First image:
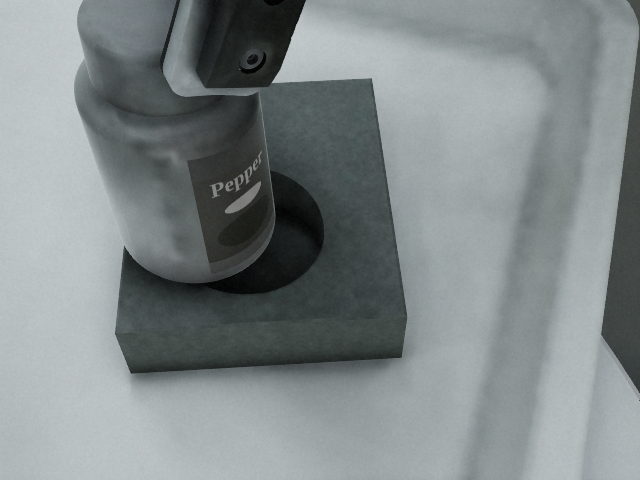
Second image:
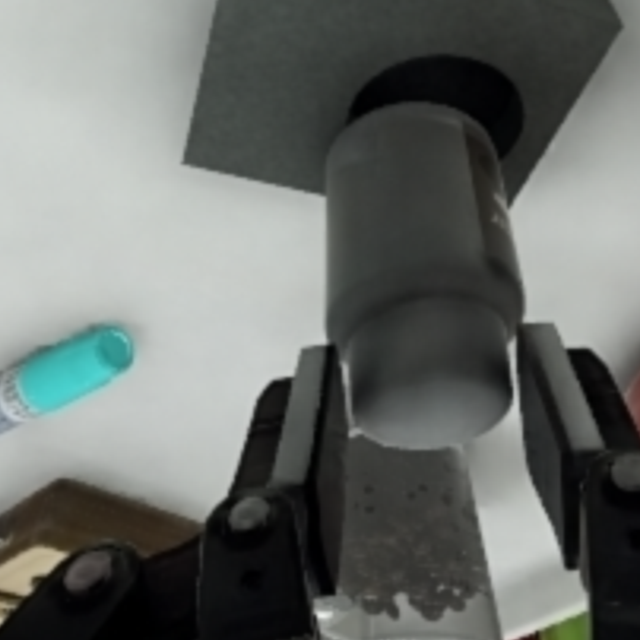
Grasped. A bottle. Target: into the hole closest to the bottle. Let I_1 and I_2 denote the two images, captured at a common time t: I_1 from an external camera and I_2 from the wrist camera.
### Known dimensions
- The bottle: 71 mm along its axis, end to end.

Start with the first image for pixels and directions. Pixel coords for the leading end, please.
(198, 221)
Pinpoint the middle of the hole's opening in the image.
(245, 226)
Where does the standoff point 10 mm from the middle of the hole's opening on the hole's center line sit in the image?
(242, 203)
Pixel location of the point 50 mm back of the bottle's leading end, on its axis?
(171, 84)
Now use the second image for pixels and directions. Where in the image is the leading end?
(410, 162)
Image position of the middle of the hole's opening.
(435, 125)
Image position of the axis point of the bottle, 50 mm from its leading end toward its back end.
(425, 318)
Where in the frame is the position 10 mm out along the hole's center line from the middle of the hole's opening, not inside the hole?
(438, 151)
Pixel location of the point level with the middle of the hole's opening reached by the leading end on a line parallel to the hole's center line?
(410, 159)
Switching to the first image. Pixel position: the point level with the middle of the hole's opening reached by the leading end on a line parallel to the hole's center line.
(198, 223)
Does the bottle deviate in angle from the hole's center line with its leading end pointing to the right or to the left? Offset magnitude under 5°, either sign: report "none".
none
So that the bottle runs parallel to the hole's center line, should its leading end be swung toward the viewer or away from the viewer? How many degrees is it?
toward, 1°
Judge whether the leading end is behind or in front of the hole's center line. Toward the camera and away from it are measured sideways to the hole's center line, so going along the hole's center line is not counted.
behind
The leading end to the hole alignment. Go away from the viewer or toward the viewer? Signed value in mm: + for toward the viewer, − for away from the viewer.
3.9
